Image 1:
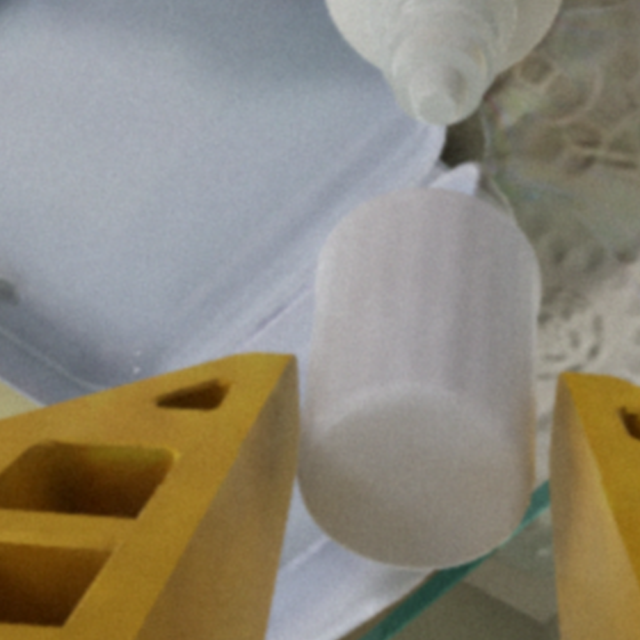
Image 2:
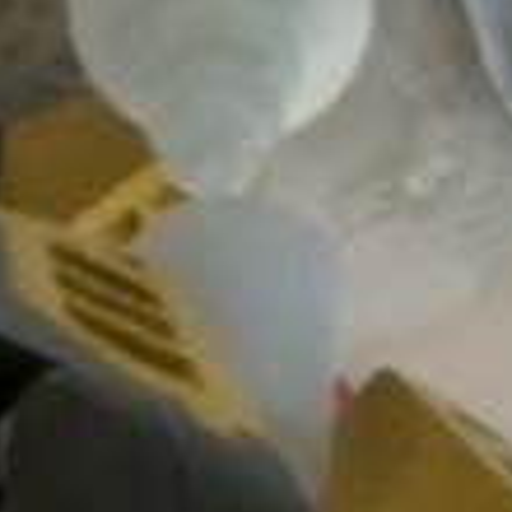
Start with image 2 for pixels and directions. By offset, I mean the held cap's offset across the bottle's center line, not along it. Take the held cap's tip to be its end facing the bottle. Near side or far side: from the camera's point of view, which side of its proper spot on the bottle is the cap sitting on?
Near side
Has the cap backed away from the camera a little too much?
No
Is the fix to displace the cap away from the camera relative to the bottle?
Yes
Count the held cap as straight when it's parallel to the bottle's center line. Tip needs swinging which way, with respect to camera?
Away from the camera.
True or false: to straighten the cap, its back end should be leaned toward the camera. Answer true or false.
true
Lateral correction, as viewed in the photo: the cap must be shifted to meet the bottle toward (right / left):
Left
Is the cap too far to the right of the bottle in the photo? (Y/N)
Y
